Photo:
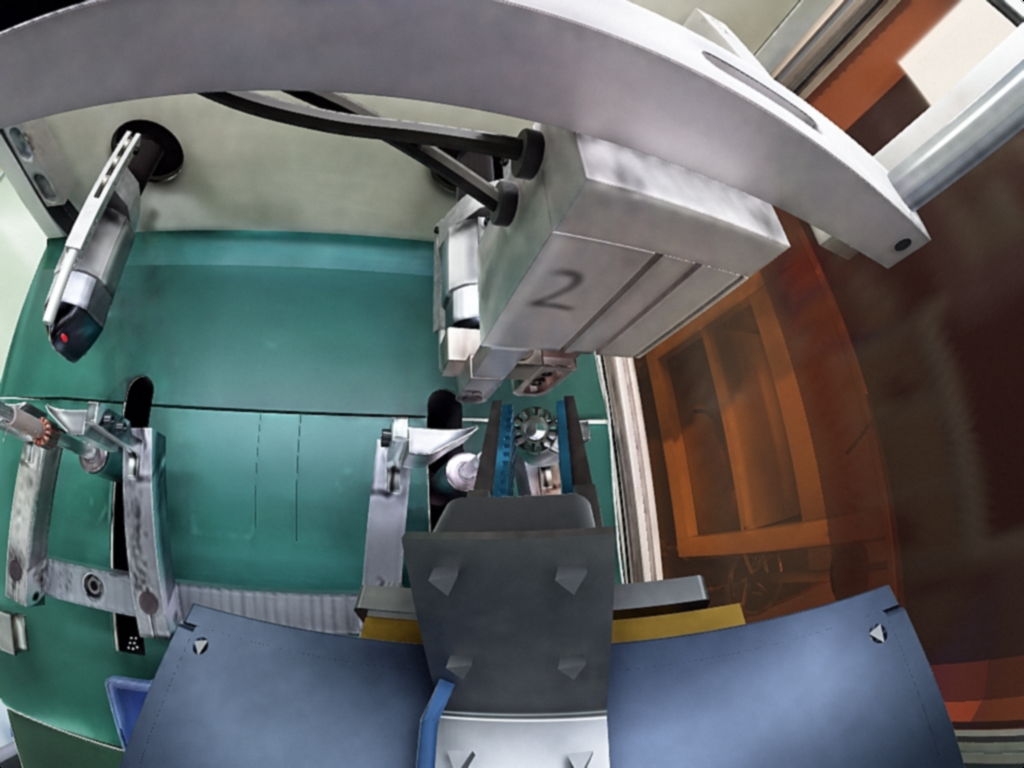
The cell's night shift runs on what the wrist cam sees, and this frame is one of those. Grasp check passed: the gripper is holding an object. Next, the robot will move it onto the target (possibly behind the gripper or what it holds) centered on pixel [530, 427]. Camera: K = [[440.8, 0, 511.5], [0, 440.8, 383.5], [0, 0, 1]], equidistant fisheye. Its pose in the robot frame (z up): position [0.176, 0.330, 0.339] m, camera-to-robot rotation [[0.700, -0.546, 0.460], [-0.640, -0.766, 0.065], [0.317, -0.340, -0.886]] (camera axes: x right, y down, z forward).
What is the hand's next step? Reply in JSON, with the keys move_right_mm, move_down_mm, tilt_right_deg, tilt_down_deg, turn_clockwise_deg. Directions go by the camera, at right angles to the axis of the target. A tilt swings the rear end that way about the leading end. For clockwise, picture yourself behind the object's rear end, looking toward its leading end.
{"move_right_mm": -0.5, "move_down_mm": -3.8, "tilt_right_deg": 23, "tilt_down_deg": -7, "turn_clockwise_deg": 0}

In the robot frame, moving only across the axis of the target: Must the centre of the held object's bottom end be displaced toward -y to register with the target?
no

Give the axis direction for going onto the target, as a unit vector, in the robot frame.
[0.00, 0.00, -1.00]

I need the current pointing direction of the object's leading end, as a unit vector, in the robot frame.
[0.37, -0.18, -0.91]

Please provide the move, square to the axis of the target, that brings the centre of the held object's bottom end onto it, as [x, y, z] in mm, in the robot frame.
[2.3, 3.1, 0.0]
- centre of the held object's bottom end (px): x=535, y=433
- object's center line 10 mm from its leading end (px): x=534, y=429
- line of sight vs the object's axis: 8°
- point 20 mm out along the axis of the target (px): x=549, y=413
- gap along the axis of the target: 5.0 mm
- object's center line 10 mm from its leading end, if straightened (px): x=545, y=426
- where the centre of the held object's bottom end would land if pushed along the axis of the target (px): x=531, y=436
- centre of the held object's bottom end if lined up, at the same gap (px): x=534, y=423
